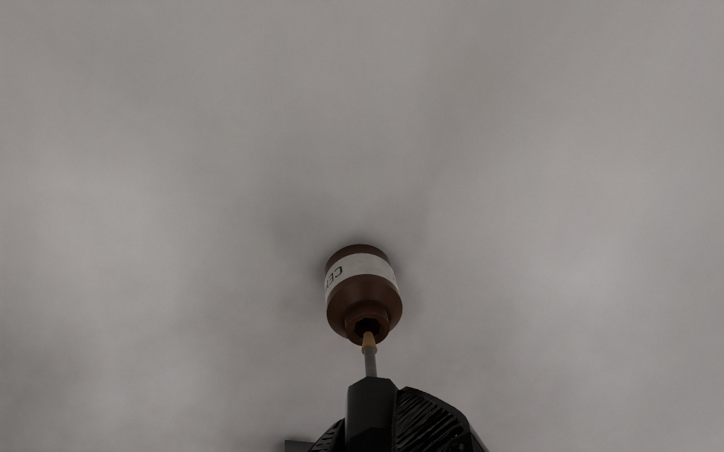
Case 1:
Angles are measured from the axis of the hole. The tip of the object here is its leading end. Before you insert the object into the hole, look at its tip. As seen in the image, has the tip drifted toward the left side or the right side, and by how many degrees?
The right side, 3 degrees

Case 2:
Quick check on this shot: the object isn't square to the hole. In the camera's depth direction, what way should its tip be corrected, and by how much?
Toward the camera, 6°

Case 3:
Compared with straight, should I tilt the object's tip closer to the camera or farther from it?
Closer to the camera.
